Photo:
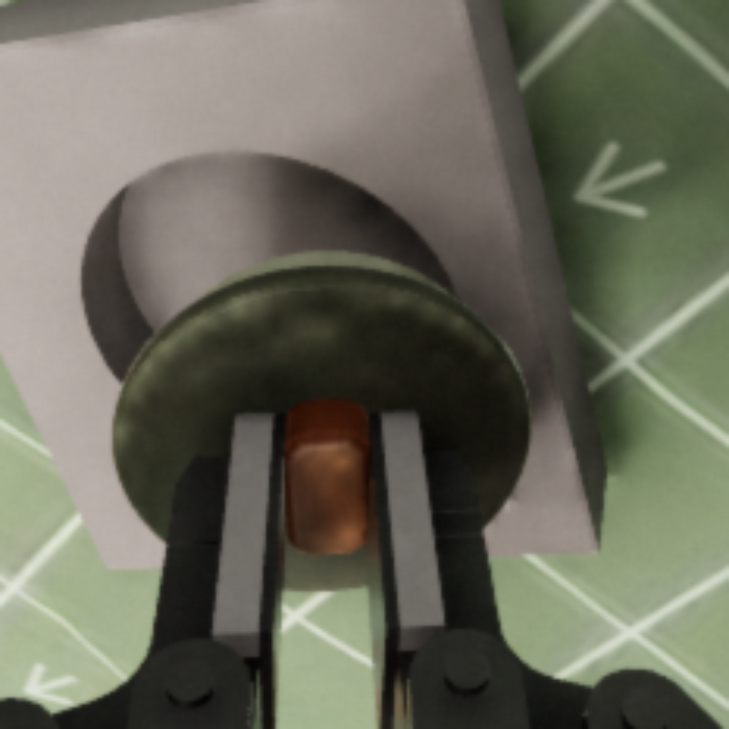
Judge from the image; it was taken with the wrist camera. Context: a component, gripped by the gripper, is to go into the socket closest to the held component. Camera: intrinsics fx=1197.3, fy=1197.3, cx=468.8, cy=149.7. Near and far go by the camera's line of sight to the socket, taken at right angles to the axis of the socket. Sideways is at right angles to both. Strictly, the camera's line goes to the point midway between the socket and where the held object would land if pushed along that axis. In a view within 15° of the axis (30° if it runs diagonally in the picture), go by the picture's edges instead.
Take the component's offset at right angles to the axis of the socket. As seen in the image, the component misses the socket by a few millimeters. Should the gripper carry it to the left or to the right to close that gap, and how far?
To the left, 11.4 mm

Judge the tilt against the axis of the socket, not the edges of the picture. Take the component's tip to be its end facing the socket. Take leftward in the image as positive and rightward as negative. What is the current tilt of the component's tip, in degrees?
15°

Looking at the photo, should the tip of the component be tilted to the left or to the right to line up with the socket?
To the right.
